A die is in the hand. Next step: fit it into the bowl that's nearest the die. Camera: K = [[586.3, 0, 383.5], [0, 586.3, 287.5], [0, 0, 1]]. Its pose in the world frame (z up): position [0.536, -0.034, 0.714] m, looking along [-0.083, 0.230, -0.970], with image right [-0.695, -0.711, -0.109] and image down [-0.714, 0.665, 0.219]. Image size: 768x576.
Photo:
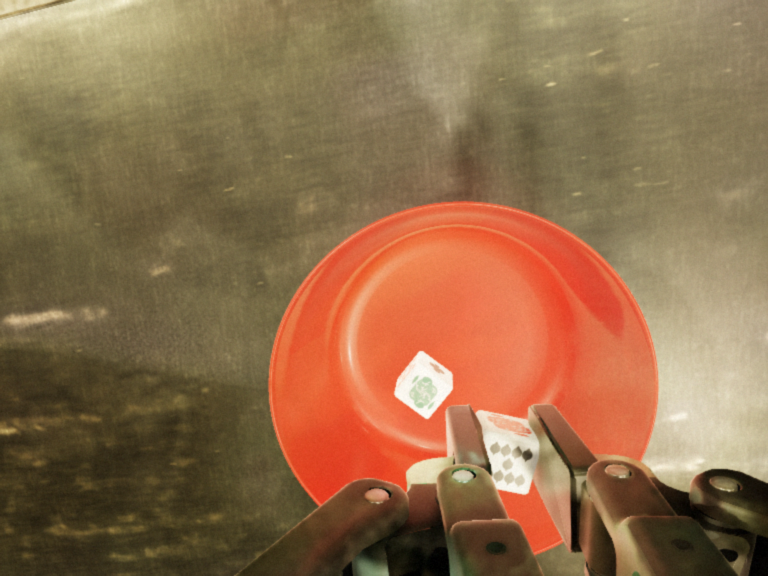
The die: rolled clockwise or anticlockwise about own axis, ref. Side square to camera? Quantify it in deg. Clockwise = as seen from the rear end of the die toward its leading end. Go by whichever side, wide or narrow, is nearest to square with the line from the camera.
35° clockwise
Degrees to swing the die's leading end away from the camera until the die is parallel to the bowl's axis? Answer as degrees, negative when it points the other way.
-1
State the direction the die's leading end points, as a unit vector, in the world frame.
[0.05, 0.10, -0.99]
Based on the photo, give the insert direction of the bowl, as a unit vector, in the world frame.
[0.00, 0.00, -1.00]
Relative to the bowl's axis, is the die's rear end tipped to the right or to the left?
Right
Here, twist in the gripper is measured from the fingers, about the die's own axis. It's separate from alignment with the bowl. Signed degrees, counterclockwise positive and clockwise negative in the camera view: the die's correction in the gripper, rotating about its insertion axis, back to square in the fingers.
14°
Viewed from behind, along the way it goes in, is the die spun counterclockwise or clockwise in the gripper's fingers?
clockwise
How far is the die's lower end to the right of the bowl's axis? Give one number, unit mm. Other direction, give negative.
+10.9
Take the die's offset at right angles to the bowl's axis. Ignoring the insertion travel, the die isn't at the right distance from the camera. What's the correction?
Bring it closer to the camera.
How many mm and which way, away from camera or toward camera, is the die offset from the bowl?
9.9 mm away from the camera.
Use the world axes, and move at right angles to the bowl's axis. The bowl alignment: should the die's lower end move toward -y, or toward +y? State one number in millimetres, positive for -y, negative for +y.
-2.7
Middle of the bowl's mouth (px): [455, 396]
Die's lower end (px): [496, 438]
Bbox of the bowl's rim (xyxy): [273, 207, 654, 563]
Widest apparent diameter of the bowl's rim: 382 px
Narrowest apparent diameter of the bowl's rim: 355 px
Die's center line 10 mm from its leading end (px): [502, 454]
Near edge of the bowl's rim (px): [435, 205]
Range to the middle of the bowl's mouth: 18.4 cm
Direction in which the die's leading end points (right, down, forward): [0.01, -0.19, 0.98]
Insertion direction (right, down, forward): [0.11, -0.22, 0.97]
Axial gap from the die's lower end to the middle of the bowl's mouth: 9.4 mm
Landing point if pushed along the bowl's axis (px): [493, 424]
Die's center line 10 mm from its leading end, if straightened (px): [498, 455]
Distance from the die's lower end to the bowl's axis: 14.7 mm
